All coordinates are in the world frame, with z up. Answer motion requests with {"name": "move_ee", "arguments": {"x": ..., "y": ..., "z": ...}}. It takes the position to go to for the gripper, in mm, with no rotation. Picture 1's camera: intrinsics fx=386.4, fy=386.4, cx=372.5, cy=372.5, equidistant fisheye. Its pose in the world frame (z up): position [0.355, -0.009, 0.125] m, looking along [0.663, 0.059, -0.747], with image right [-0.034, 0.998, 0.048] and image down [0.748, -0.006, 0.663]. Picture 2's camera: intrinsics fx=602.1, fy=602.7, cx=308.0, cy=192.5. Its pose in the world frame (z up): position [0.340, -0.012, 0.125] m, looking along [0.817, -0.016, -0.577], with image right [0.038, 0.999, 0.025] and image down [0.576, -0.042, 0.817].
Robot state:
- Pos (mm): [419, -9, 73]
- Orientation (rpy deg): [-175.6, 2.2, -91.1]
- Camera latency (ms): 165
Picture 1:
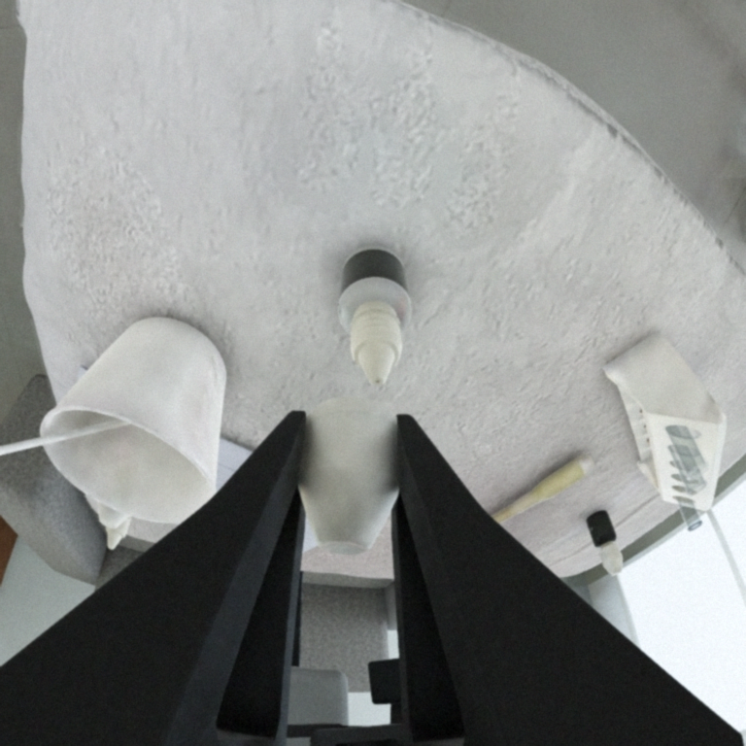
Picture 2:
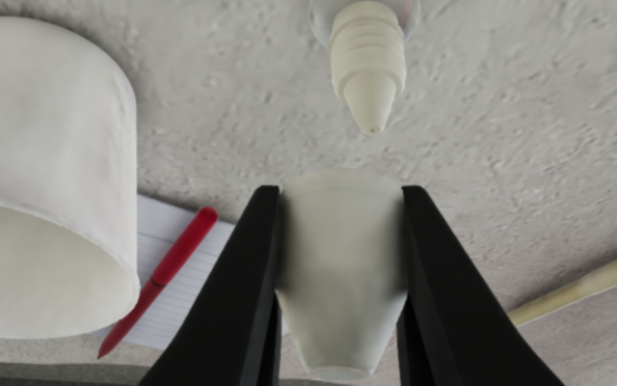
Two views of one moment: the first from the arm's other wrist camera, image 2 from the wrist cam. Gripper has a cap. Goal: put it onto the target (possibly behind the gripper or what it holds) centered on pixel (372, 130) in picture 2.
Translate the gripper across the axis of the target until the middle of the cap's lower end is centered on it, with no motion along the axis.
{"name": "move_ee", "arguments": {"x": 421, "y": -3, "z": 73}}
